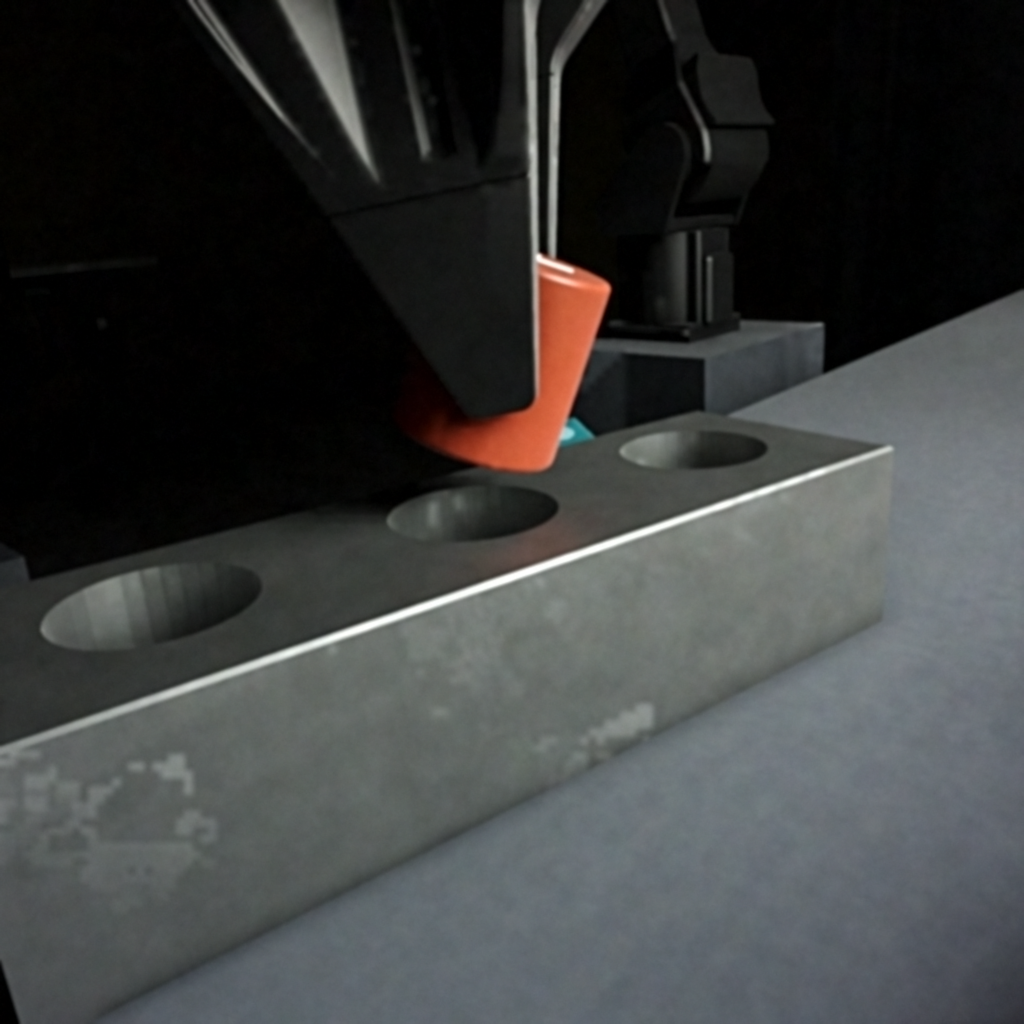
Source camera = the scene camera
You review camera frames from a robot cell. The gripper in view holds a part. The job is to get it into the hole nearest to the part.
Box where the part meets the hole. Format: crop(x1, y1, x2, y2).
crop(300, 290, 600, 590)
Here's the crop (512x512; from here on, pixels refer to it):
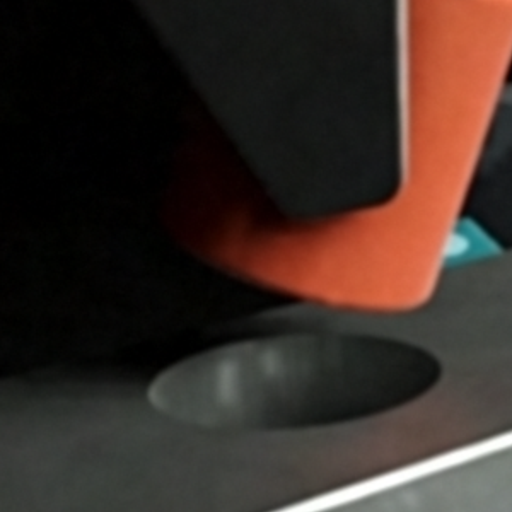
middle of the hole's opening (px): (295, 377)
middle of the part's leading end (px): (294, 256)
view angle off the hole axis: 72 deg
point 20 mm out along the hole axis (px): (279, 182)
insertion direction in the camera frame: [0.07, 0.95, 0.32]
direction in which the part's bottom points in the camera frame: [-0.31, 0.89, 0.34]
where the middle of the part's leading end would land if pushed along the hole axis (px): (303, 360)
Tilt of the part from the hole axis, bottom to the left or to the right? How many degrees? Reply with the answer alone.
left, 22 deg
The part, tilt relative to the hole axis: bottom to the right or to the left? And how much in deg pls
left, 22 deg
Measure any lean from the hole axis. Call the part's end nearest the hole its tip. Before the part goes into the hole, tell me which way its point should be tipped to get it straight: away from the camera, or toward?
Toward
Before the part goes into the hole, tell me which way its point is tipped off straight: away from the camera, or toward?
Away
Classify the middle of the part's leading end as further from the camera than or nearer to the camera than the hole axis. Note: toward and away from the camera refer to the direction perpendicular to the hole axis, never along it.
further
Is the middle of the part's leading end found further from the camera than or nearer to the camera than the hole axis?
further
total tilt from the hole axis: 22 deg
